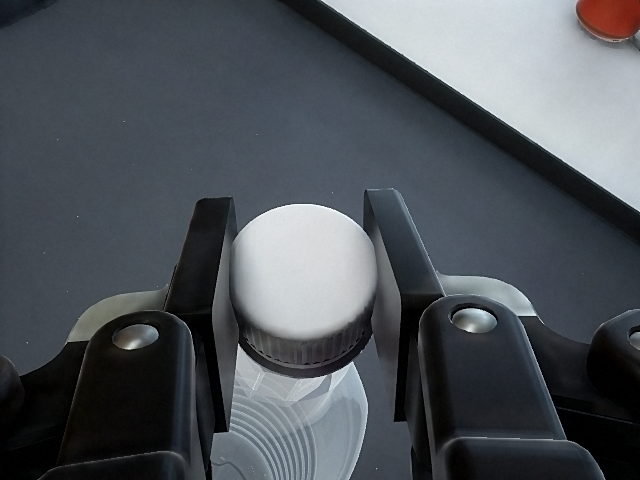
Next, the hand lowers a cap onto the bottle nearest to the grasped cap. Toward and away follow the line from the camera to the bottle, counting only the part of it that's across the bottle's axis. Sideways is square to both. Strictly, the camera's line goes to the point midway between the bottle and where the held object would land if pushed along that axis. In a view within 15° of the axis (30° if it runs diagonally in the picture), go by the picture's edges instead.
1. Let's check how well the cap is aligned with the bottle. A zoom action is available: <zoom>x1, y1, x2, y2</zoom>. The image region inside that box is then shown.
<zoom>200, 230, 420, 450</zoom>
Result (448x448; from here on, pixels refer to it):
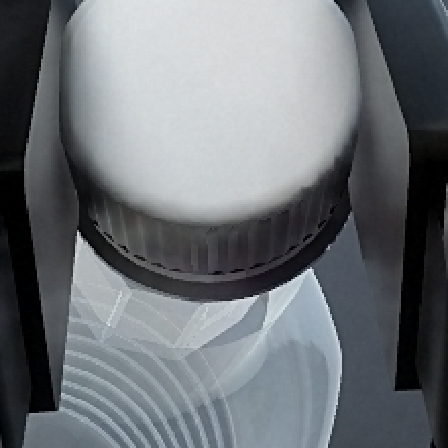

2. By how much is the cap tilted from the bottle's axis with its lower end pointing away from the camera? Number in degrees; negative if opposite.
7

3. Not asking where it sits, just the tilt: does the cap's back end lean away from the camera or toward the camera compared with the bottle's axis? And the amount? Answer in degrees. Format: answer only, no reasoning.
Toward, 7°

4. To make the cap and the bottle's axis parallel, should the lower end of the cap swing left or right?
Left

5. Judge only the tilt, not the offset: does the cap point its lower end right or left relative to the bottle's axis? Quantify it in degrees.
Right, 11°
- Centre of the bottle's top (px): (181, 214)
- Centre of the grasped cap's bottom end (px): (210, 157)
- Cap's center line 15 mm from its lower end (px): (208, 79)
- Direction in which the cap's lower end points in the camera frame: [-0.01, 0.52, 0.86]
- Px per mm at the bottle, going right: 10.1
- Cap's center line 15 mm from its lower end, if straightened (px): (251, 76)
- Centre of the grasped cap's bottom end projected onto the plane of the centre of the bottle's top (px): (184, 210)
